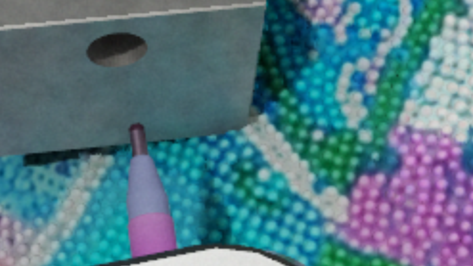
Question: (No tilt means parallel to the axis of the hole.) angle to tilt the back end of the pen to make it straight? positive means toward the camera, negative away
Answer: +5°

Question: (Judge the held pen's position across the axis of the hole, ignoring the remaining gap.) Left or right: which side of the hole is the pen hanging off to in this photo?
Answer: right

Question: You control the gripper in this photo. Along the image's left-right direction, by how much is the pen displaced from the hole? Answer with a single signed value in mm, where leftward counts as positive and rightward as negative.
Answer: -1.5 mm

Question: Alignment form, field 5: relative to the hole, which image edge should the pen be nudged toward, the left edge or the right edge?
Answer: Left edge
